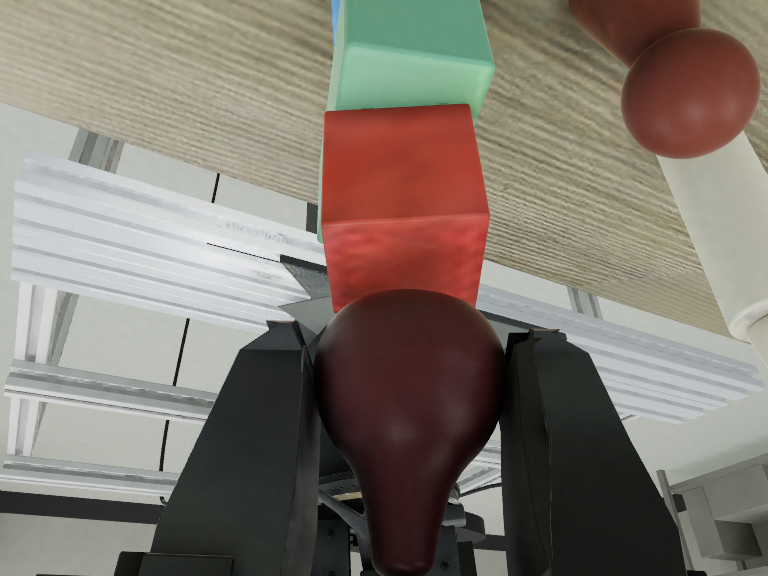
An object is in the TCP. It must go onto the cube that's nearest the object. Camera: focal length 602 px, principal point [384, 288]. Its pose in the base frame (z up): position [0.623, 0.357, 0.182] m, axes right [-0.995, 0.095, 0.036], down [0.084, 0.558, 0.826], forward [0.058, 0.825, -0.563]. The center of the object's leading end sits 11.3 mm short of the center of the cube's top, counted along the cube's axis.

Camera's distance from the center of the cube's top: 11.3 cm
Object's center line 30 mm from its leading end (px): [404, 502]
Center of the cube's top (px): [406, 272]
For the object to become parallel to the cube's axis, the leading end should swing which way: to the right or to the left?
Left
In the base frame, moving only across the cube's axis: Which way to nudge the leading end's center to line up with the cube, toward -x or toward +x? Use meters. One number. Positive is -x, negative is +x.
0.000
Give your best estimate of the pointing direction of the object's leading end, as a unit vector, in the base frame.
[-0.09, -0.01, -1.00]
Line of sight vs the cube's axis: 54.4 degrees
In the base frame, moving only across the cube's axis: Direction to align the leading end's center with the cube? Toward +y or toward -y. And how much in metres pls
-y, 0.002 m
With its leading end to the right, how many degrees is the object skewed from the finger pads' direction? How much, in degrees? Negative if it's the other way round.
0.9
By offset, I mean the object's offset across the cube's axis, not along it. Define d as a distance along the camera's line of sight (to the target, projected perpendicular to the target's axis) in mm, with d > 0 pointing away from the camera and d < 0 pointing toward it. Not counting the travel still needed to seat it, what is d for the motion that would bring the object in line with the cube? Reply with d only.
-2
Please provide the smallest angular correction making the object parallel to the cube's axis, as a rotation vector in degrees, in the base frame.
[0, -5, 0]
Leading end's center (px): [410, 331]
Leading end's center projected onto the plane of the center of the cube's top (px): [407, 279]
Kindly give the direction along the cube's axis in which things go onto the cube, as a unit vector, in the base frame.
[0.00, 0.00, -1.00]
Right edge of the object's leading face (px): [493, 332]
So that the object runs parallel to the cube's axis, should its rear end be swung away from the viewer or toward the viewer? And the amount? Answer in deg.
Toward, 0.5 degrees
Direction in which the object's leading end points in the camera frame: [0.06, -0.83, 0.55]
